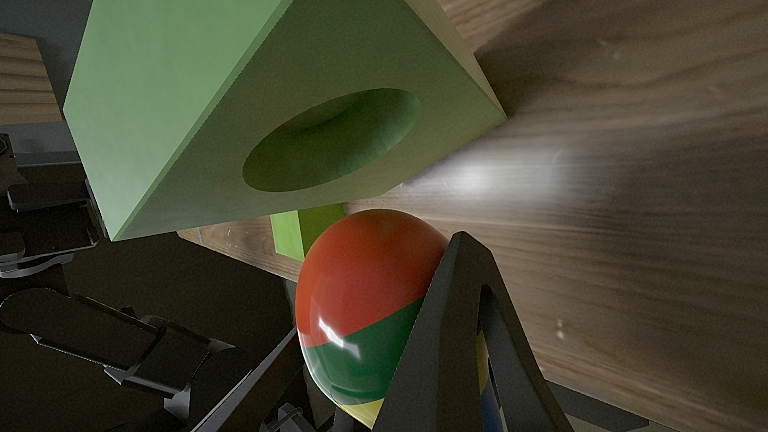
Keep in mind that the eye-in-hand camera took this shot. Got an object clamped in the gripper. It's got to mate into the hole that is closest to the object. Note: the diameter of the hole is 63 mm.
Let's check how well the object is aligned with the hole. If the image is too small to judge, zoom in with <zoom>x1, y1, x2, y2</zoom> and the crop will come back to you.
<zoom>60, 0, 430, 370</zoom>
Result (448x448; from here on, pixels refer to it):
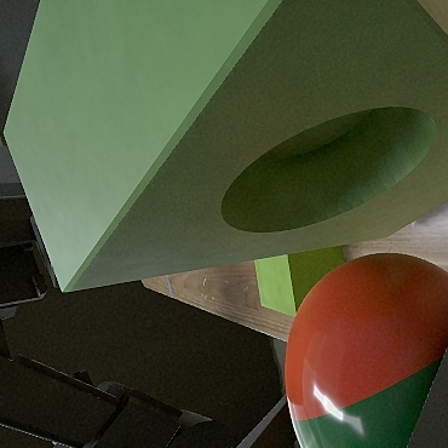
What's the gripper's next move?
Shift the object 7.0 mm right and 2.2 mm closer to the camera. Then guide it straight in.
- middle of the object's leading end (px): [347, 263]
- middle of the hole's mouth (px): [336, 182]
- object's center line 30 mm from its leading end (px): [393, 360]
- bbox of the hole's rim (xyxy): [221, 107, 435, 232]
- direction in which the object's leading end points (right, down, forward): [-0.44, -0.89, 0.09]
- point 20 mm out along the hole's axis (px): [365, 244]
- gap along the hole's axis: 22.2 mm
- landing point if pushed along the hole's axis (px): [315, 194]
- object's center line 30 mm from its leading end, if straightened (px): [392, 361]
